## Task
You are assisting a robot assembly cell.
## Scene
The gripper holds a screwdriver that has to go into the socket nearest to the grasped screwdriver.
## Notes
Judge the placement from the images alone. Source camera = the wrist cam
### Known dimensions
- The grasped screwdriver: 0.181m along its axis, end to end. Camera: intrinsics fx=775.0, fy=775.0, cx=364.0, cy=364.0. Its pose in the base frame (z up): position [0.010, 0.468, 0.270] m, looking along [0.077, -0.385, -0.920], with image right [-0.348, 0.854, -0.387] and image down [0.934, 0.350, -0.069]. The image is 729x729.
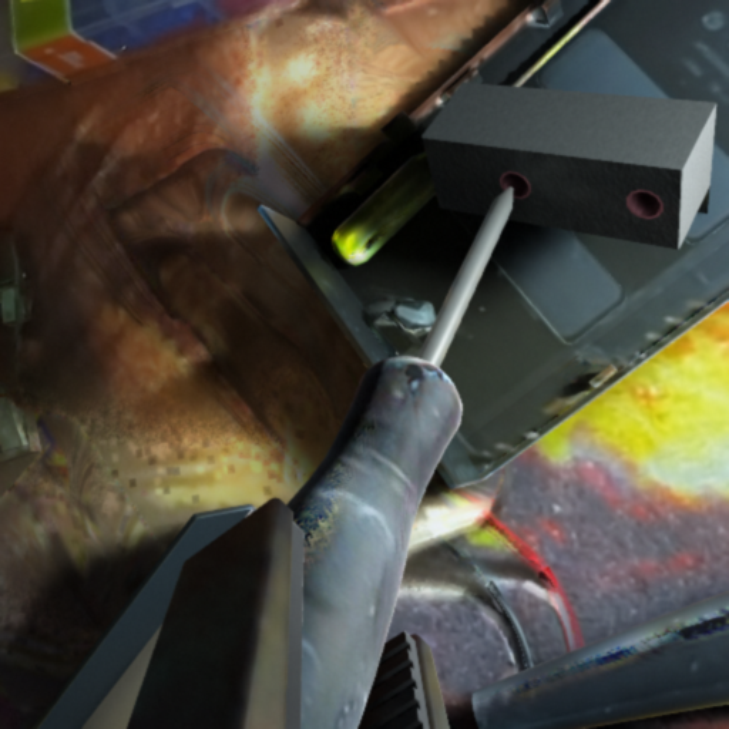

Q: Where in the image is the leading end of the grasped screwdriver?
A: (510, 189)

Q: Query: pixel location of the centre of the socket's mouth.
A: (515, 185)

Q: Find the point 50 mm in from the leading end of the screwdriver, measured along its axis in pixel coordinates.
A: (453, 303)

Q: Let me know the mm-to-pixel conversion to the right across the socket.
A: 3.5

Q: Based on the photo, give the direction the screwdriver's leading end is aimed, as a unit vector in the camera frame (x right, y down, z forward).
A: [0.39, -0.68, 0.62]

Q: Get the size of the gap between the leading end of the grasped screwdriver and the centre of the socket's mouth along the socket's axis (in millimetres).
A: 3.7 mm

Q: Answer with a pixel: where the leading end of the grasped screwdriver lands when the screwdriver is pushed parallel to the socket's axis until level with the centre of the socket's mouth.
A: (515, 180)

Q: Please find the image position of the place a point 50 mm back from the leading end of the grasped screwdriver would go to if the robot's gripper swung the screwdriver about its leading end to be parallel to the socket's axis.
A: (426, 317)

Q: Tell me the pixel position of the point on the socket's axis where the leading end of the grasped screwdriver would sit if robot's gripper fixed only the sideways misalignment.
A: (509, 193)

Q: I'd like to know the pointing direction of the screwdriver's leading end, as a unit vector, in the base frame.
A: [-0.73, -0.15, -0.67]

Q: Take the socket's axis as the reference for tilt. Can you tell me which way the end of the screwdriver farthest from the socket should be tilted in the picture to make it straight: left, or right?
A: Left

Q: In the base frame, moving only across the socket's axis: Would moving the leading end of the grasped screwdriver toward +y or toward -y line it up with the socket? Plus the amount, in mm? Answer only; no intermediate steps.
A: -y, 0.2 mm

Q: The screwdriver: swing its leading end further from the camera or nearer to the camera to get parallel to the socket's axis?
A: Nearer

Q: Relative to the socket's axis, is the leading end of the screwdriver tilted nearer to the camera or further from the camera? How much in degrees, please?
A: Further, 11.9°

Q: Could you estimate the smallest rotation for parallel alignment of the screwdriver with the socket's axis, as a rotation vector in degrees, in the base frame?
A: [5, 9, -7]

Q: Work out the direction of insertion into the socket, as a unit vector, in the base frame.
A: [-0.83, 0.00, -0.55]
